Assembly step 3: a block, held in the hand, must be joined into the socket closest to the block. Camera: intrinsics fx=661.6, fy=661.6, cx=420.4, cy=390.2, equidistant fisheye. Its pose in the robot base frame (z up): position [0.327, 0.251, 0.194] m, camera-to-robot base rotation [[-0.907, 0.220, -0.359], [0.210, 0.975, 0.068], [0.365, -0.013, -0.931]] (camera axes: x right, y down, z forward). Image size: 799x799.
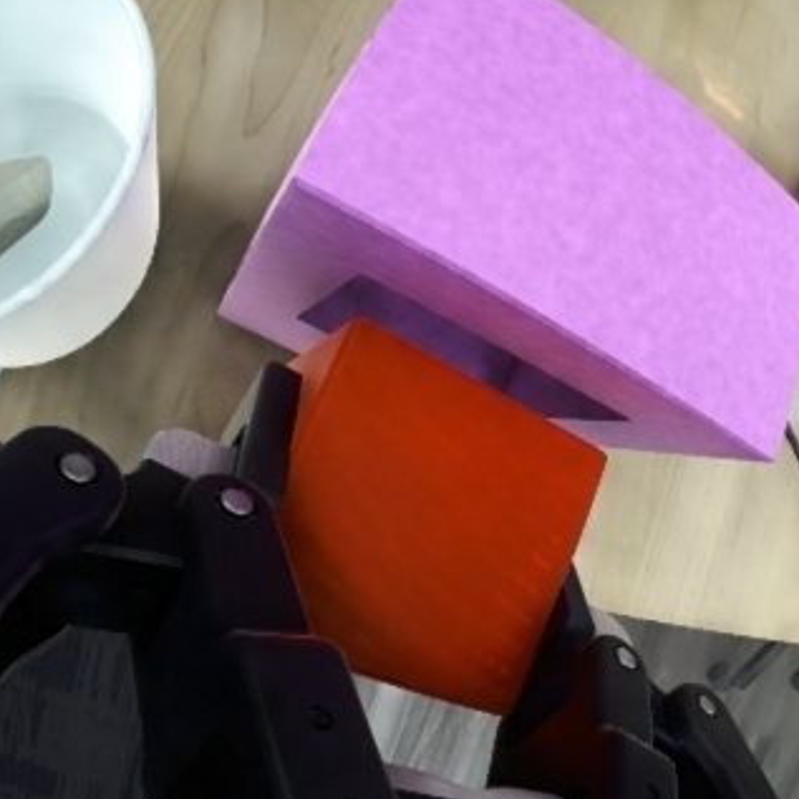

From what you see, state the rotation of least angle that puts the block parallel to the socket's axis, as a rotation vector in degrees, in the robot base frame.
[-5, 4, 2]
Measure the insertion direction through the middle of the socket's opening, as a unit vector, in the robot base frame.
[-0.61, -0.80, 0.00]
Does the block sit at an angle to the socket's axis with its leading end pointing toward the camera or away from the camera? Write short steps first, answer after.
If it were straight, the block would be seen about 81° from end-on
It's seen about 75° from end-on
Its tail end leans 81 - 75 = 6° toward the camera, so its leading end points away from the camera
Answer: Away
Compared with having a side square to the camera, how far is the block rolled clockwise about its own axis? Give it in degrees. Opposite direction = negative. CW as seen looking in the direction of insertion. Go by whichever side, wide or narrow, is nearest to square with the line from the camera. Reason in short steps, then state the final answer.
Across its leading end, its midline runs from (316,339) to (533,454)
Square to the camera, that would run from (312,351) to (552,449)
So it's rolled about 21° clockwise
Answer: 21
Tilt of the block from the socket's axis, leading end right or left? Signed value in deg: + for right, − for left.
0
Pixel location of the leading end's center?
(432,400)
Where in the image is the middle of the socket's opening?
(444,362)
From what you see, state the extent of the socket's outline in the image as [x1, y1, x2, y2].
[293, 272, 634, 422]
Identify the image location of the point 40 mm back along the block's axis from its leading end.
(354,591)
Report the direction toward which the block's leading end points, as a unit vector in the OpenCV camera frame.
[0.37, -0.89, 0.27]
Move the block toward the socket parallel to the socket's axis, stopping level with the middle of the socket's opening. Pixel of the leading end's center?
(446,366)
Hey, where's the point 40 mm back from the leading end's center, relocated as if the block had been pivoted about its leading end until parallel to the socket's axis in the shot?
(353,589)
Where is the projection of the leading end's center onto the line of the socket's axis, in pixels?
(430,397)
